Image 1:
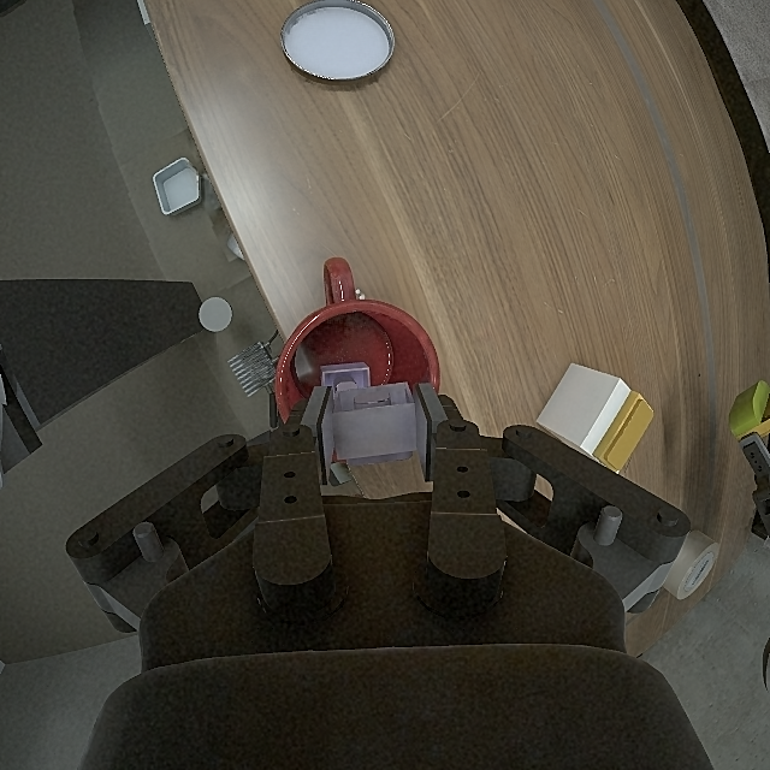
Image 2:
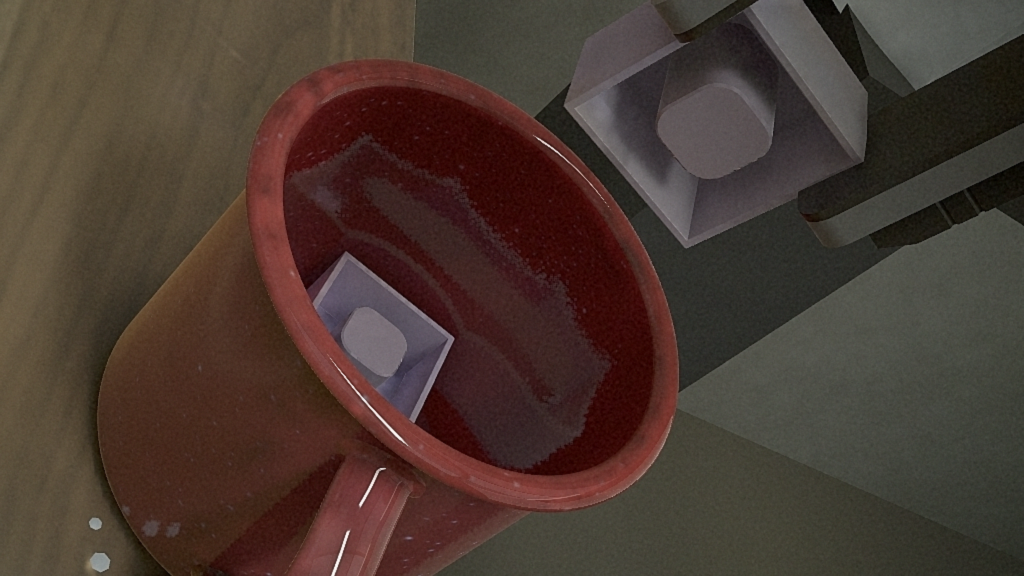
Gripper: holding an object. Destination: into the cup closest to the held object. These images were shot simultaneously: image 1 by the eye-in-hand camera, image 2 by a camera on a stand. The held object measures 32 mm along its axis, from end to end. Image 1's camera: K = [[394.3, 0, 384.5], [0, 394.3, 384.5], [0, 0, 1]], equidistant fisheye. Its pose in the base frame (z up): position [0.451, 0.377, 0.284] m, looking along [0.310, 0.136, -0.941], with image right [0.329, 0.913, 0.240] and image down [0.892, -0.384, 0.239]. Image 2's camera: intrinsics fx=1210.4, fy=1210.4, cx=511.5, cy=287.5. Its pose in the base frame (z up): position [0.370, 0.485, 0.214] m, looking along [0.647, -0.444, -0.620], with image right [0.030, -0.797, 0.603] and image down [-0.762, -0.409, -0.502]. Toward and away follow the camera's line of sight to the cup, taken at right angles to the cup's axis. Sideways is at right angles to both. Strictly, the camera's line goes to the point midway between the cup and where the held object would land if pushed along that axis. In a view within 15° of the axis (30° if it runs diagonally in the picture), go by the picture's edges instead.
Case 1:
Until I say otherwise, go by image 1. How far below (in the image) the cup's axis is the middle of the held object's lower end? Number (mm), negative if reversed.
+0.3

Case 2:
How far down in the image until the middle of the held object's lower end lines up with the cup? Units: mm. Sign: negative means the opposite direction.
-0.3

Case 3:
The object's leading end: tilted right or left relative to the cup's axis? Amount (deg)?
Right, 12°

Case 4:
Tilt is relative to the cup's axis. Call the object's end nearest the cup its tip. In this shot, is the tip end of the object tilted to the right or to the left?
It's tilted to the right.

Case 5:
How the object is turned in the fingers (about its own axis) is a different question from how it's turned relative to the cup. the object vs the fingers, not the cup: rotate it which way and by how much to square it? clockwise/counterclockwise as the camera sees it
clockwise, 6°

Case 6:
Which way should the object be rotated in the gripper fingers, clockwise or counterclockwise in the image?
Clockwise
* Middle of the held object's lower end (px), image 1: x=374, y=406
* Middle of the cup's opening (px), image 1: x=361, y=385
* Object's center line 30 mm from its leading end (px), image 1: x=375, y=430
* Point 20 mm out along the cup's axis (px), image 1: x=368, y=395
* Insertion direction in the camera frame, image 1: [-0.24, -0.24, 0.94]
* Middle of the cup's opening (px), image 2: x=489, y=262
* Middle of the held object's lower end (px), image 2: x=635, y=144
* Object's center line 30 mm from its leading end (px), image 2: x=800, y=55
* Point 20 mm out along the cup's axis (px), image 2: x=560, y=201
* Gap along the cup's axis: 37.6 mm
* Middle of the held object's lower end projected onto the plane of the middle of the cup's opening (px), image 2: x=494, y=265
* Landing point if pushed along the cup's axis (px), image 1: x=359, y=386

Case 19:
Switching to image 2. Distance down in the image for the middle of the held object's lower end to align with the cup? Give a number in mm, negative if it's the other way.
-0.9

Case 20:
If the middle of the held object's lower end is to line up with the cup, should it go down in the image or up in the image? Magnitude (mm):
Up, 0.9 mm
